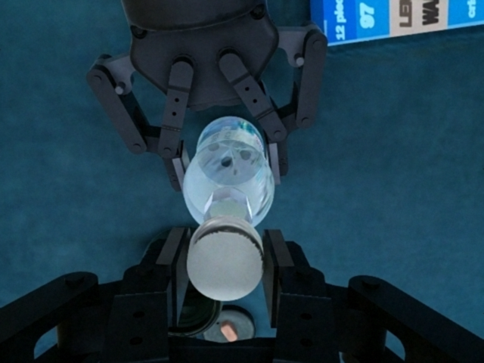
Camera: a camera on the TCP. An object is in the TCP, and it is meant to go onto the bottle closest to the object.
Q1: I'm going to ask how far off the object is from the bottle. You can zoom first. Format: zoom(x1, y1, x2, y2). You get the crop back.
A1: zoom(150, 170, 290, 310)
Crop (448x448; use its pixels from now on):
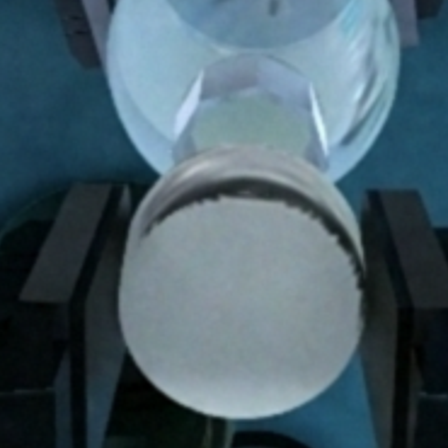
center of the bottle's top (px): (249, 159)
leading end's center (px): (244, 247)
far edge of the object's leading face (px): (240, 350)
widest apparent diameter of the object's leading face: 223 px
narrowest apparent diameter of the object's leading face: 208 px
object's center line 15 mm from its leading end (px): (243, 295)
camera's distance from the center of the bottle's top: 19.8 cm
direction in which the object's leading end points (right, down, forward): [-0.03, -0.22, 0.98]
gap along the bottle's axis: 33.8 mm
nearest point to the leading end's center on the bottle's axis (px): (245, 264)
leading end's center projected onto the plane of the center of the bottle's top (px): (249, 145)
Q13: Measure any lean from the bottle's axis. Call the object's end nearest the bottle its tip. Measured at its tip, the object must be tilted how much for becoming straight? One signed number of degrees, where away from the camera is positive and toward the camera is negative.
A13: -6°
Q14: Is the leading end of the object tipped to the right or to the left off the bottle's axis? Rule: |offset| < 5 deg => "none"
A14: none
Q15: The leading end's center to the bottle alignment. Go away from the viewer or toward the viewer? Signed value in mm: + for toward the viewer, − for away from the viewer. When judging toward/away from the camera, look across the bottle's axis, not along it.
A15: -2.6
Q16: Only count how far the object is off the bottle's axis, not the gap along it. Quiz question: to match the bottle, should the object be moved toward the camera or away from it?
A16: Away from it
